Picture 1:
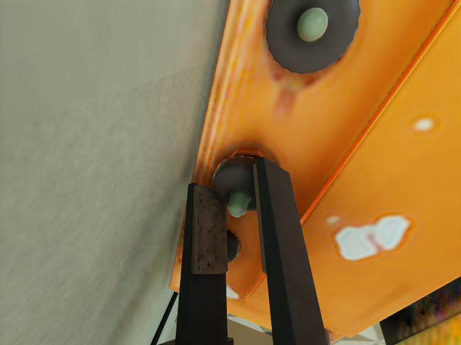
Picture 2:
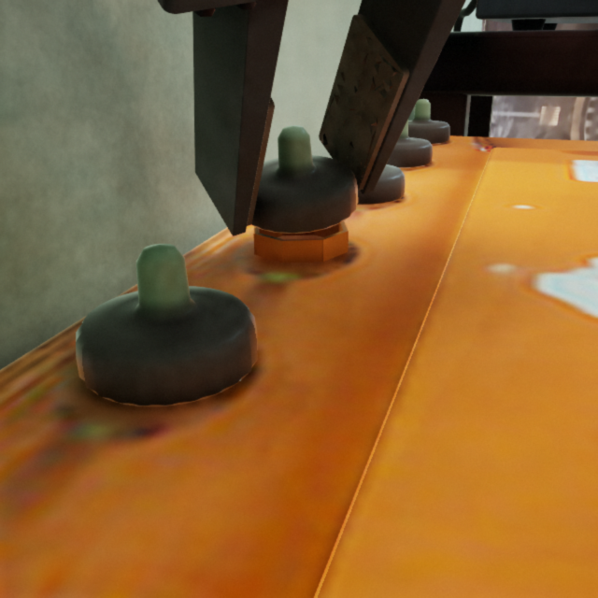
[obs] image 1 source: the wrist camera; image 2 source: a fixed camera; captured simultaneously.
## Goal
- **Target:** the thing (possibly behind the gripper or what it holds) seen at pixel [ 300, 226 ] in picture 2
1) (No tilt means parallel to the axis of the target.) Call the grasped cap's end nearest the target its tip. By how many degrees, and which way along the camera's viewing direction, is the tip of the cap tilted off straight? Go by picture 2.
11° away from the camera

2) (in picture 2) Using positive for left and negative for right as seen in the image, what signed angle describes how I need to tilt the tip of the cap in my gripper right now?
3°

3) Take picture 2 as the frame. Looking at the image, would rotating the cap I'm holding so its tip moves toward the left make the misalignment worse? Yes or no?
No
